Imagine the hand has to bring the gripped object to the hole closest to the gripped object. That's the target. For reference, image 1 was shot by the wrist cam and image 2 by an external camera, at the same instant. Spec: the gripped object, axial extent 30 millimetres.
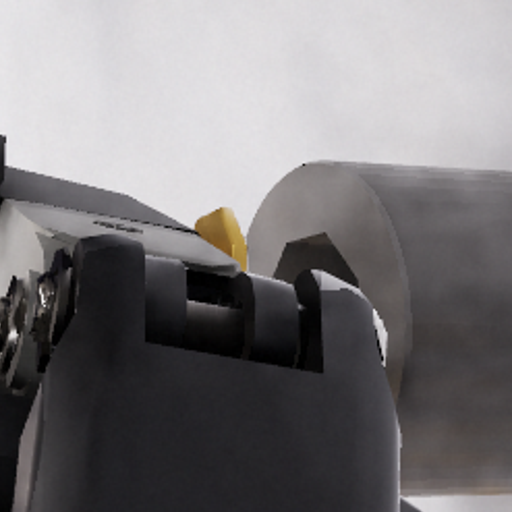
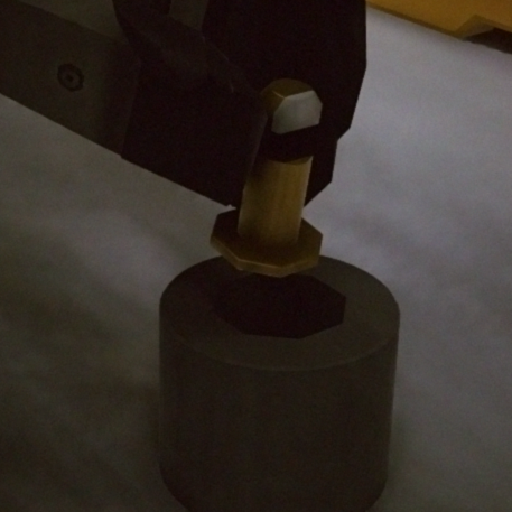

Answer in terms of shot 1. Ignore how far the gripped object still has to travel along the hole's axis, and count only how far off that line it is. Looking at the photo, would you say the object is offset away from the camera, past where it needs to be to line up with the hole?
No
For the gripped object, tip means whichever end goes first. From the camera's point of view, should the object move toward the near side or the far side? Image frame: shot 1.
Toward the far side.
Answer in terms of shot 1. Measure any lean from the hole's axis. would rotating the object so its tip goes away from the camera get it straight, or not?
yes
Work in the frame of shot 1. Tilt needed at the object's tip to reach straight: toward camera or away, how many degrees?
Away, 8°
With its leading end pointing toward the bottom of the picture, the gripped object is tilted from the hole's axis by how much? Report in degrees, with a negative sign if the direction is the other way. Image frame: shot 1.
5
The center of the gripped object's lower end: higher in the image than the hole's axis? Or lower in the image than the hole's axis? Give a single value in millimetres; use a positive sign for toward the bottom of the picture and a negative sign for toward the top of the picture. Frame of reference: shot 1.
-4.6
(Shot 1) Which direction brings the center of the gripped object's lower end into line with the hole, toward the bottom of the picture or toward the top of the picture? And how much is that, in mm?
down, 4.6 mm
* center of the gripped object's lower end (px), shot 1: (221, 287)
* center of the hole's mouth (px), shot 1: (309, 327)
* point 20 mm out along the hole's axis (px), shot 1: (162, 325)
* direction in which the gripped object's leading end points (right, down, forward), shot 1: [0.97, 0.12, 0.21]
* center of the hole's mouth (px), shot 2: (279, 303)
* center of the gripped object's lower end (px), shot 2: (265, 245)
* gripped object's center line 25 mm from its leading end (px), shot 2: (287, 113)
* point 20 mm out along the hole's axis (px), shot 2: (283, 198)
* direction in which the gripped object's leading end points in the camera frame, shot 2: [-0.11, 0.85, 0.52]
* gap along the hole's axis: 13.3 mm
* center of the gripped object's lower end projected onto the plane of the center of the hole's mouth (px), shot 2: (263, 315)
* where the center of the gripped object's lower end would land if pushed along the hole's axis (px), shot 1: (318, 290)
